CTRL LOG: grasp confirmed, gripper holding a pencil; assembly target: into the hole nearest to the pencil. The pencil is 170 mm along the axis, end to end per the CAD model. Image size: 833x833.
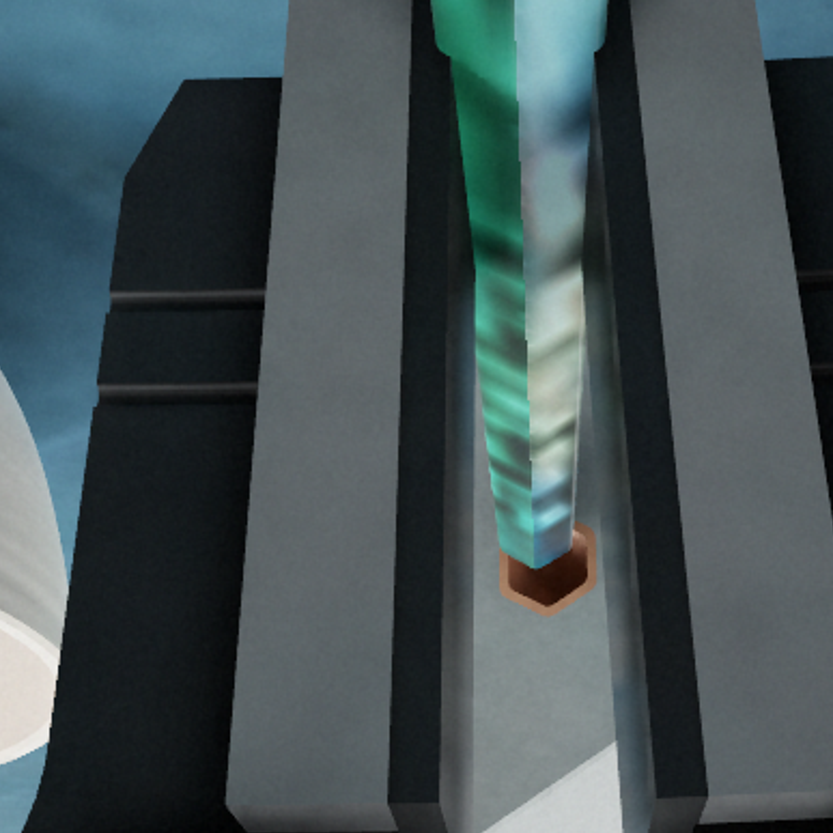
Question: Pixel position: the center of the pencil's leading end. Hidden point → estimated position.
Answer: (535, 529)
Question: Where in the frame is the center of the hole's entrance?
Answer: (547, 562)
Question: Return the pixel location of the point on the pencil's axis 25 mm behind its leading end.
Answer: (533, 457)
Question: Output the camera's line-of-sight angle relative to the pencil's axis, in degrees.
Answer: 13
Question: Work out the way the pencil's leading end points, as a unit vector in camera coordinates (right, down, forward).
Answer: [0.03, 0.37, 0.93]
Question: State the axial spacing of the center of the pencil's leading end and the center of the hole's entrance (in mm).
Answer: 3.4
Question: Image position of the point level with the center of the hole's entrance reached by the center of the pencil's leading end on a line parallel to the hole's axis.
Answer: (545, 541)
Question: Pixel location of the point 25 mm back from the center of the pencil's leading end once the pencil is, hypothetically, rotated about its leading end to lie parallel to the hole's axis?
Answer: (453, 424)
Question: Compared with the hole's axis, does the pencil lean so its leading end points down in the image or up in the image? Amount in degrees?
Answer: 7° up
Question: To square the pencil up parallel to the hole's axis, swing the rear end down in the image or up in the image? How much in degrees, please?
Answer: 7° up
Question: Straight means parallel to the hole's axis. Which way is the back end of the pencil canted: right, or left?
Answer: It's canted right.
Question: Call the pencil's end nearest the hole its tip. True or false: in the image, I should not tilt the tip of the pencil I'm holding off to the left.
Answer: True
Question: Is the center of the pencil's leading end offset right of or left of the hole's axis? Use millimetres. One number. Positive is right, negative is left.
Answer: -0.2
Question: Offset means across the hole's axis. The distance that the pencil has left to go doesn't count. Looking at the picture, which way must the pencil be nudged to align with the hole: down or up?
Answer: Down
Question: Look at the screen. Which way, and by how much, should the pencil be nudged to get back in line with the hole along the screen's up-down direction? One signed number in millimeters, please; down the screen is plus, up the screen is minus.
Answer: +2.0 mm
